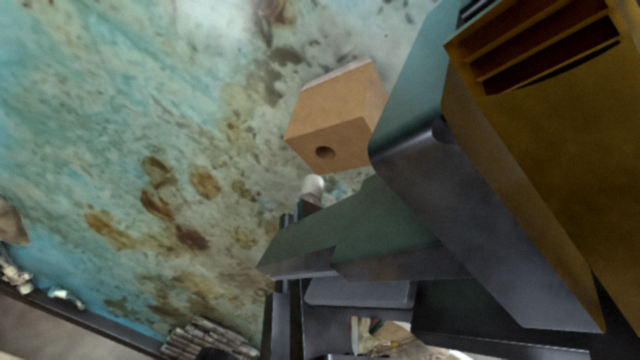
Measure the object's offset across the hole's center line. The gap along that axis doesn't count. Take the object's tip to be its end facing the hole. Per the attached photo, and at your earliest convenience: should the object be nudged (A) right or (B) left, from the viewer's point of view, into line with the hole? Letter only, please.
A

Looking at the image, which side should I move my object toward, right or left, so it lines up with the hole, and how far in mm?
Right, 2.9 mm

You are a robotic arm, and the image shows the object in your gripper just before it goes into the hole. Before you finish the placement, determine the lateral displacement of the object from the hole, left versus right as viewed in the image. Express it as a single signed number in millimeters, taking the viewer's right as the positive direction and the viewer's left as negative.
-2.9 mm

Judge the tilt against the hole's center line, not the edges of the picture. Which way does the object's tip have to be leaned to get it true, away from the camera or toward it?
Toward
